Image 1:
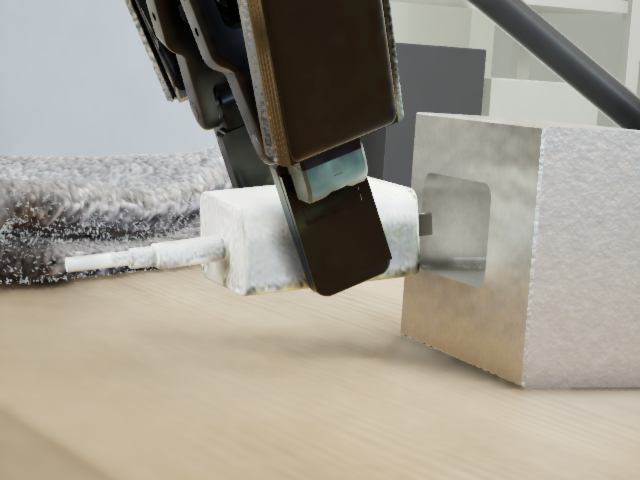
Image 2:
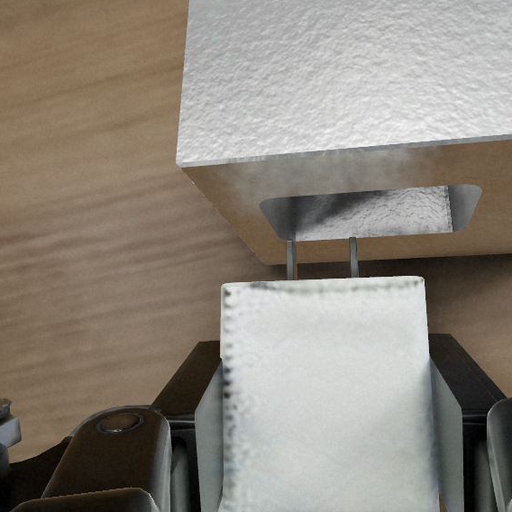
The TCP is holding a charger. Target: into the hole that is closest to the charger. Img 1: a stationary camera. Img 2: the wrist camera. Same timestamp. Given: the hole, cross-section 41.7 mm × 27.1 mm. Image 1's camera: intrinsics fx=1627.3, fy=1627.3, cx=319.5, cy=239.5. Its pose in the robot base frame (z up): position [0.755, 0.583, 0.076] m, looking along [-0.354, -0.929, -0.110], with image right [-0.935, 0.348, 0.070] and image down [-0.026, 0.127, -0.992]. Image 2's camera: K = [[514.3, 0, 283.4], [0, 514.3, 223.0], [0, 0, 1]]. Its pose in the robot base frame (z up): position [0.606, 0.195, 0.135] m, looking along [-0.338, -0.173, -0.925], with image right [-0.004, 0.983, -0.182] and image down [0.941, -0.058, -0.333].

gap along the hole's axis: 5 mm
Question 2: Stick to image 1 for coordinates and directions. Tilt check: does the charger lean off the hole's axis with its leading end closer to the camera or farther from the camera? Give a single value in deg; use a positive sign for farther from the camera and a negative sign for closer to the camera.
-1.0
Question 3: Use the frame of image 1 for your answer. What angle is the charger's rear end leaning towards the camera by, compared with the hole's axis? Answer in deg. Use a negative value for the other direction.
-1.0
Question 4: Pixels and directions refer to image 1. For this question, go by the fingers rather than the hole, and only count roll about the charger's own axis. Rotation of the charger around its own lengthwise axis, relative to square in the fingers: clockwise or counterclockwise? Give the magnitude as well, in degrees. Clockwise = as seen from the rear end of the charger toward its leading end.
counterclockwise, 5.7°
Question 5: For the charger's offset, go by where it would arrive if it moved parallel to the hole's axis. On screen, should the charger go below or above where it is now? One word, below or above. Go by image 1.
below
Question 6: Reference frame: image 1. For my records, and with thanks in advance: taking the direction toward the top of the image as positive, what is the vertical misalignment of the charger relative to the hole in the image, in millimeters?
+2 mm
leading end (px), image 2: (321, 240)
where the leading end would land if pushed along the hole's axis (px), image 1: (438, 220)
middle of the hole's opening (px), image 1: (453, 228)
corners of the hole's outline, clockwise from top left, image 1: (424, 171), (492, 184), (483, 290), (417, 268)
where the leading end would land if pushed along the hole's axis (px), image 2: (321, 218)
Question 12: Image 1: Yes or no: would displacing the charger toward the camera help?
Yes
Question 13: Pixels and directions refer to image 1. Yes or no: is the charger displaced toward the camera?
No
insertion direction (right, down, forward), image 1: [0.93, 0.03, 0.35]
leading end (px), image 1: (421, 220)
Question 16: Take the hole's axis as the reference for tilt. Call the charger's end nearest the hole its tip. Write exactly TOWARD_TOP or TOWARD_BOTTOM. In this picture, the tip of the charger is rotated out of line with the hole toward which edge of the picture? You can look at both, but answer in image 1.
TOWARD_TOP
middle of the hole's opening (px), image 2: (368, 216)
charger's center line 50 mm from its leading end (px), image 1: (245, 239)
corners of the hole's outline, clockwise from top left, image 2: (253, 199), (486, 182), (465, 231), (281, 242)
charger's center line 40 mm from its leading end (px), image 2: (328, 449)
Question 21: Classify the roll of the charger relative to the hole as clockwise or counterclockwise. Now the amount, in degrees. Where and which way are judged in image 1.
clockwise, 1.2°
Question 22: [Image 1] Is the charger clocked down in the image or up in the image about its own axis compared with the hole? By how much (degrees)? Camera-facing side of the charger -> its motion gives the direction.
down, 1.2°
